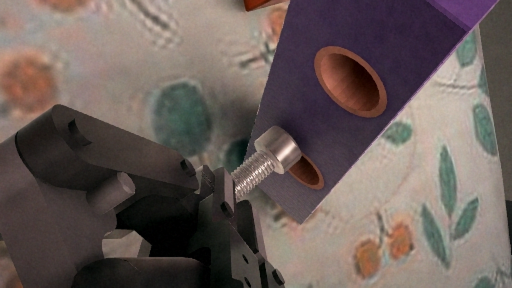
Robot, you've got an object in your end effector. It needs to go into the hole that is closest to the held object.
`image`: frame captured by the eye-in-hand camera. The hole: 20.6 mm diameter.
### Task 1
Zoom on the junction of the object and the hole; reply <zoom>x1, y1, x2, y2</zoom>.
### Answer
<zoom>190, 30, 380, 220</zoom>
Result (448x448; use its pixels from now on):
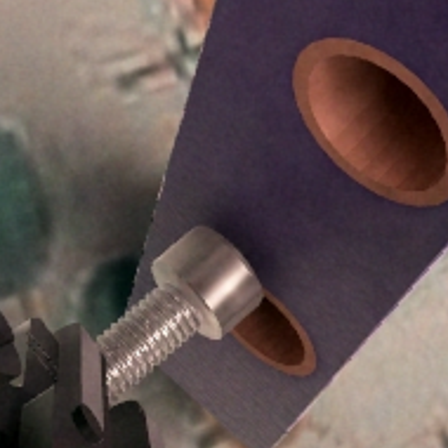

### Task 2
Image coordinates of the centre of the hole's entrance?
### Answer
(258, 322)

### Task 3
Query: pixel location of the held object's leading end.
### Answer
(229, 263)

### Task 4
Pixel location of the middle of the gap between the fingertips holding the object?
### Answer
(63, 428)

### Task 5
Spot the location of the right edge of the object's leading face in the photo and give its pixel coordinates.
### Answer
(263, 300)

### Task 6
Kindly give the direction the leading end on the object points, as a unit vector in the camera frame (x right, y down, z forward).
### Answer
[0.74, -0.62, 0.27]

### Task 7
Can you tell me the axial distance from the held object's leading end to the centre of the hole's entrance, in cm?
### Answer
0.14

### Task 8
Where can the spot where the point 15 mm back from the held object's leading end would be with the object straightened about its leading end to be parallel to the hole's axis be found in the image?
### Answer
(169, 323)

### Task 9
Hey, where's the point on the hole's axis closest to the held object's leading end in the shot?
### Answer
(253, 328)

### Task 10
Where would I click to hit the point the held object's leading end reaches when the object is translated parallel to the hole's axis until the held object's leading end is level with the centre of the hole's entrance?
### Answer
(235, 257)

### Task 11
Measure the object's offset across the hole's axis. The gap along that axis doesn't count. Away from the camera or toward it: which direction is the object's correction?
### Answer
Away from the camera.

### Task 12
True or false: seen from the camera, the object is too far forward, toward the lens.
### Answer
True

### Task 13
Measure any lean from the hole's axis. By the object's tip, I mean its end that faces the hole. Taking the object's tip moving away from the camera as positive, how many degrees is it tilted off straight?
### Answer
-6°

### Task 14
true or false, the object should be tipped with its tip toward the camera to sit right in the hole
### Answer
false

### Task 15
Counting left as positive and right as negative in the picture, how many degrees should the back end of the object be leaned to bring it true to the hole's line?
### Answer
-4°

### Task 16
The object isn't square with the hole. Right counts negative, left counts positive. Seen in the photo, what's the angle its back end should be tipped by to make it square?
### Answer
-4°

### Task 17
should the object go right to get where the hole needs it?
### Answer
yes
